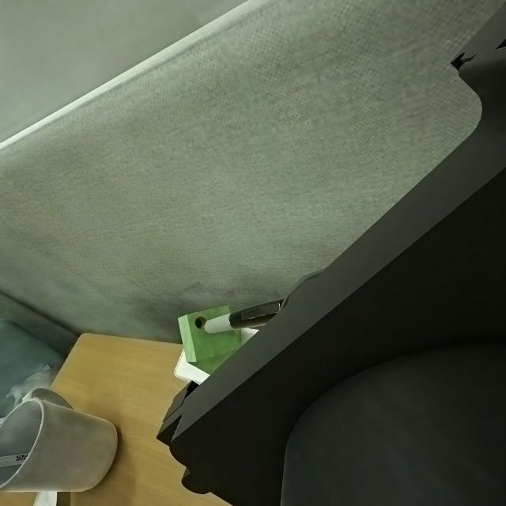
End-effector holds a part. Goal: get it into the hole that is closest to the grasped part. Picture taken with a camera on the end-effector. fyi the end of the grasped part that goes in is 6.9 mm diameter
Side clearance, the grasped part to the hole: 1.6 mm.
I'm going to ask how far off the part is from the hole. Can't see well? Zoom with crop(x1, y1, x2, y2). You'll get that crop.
crop(160, 280, 260, 380)
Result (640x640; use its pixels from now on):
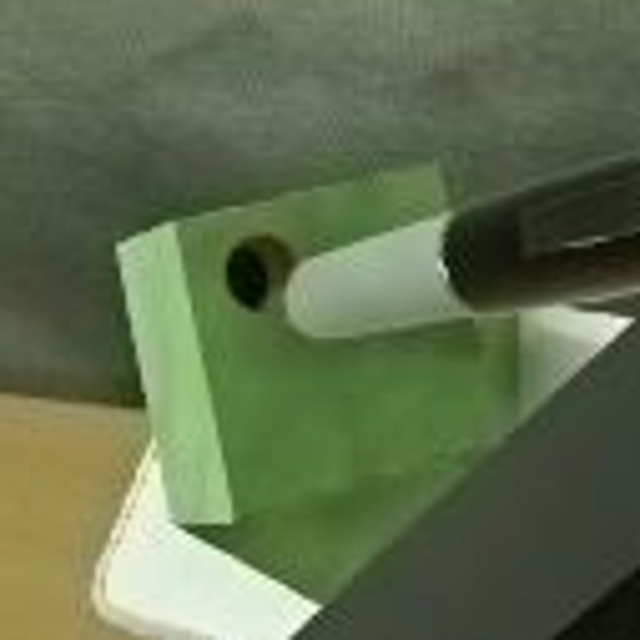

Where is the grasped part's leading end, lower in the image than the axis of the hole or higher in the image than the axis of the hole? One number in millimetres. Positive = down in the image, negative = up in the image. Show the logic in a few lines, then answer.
Leading end at [272, 309], hole at [262, 272]
Gap along the axis ≈ 2.5 mm
Pushed straight in, it lands at [266, 311]
Its miss has a component of 38.9 px down in the image
Scale that way ≈ 7.46 px/mm
Offset = 38.9 / 7.46 = 5.2 mm
Answer: +5.2
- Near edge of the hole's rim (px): [227, 282]
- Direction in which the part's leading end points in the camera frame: [-0.48, 0.29, 0.83]
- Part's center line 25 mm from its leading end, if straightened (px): [342, 291]
